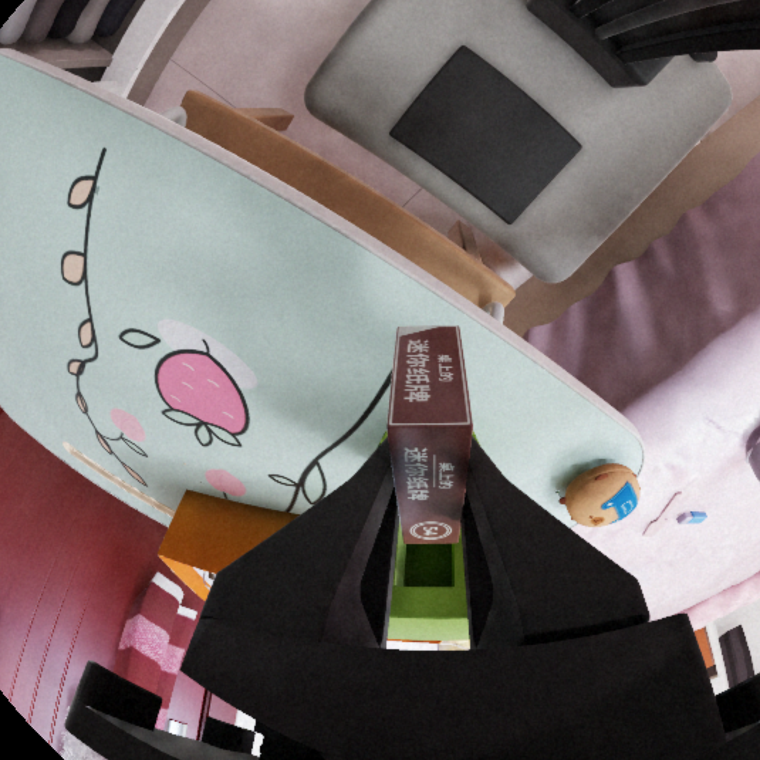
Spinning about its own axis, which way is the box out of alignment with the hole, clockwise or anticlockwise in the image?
It's out anticlockwise.
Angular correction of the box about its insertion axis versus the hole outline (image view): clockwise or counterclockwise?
clockwise
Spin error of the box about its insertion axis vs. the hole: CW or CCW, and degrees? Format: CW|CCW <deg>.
CCW 1.9
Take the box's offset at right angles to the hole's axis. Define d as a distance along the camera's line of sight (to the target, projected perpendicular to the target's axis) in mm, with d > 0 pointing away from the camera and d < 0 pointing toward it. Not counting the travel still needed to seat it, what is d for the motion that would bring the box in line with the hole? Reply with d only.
-4.8
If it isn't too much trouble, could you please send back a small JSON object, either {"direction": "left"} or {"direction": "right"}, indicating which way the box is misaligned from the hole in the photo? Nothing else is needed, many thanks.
{"direction": "right"}
